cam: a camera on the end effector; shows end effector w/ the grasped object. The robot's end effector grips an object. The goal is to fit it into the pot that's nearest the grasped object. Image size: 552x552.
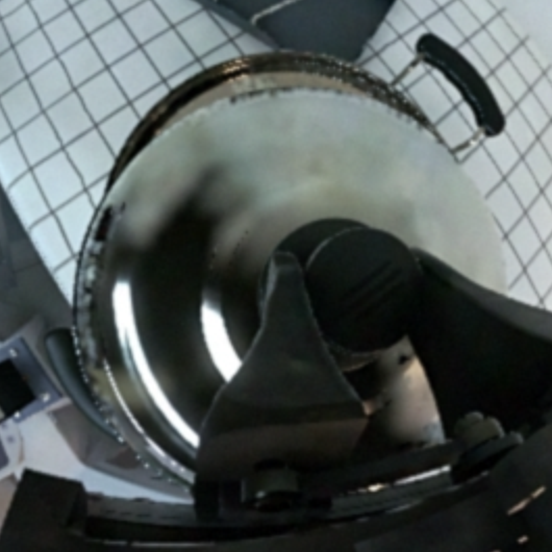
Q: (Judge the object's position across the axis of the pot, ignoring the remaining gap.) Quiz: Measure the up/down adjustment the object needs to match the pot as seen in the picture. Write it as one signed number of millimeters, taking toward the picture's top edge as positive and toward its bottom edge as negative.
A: +31 mm
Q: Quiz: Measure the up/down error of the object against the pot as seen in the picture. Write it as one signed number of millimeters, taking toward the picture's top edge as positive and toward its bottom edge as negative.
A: -31 mm
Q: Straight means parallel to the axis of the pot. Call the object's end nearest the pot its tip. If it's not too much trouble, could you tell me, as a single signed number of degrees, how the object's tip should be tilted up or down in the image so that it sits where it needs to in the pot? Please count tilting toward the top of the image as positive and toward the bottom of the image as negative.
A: +8°
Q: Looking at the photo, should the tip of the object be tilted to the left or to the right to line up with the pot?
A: To the right.
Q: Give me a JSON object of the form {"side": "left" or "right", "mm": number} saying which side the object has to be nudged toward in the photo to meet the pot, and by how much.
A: {"side": "right", "mm": 2}
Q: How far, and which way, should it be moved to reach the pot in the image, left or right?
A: 2 mm right
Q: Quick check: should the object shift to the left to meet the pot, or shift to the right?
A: It should shift to the right.
